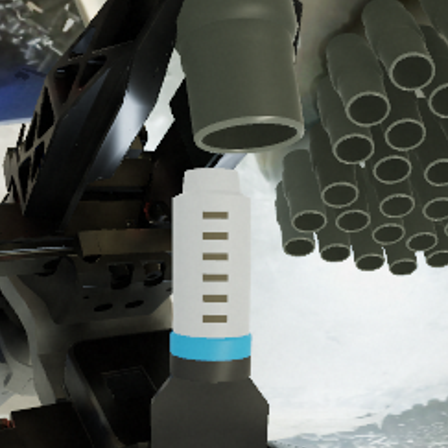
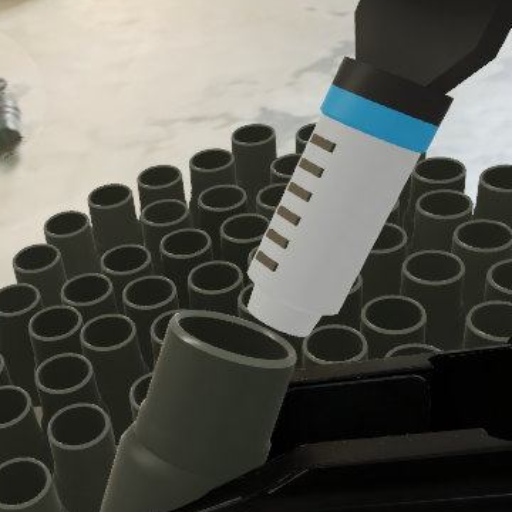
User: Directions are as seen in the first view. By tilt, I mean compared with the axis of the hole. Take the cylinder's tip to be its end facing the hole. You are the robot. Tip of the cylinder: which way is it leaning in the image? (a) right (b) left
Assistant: a

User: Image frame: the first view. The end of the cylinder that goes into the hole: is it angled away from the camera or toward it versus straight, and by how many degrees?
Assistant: Toward the camera, 4°

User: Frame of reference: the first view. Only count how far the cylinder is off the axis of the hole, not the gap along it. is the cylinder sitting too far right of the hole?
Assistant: no

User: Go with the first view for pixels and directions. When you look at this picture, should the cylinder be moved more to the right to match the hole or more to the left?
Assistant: right
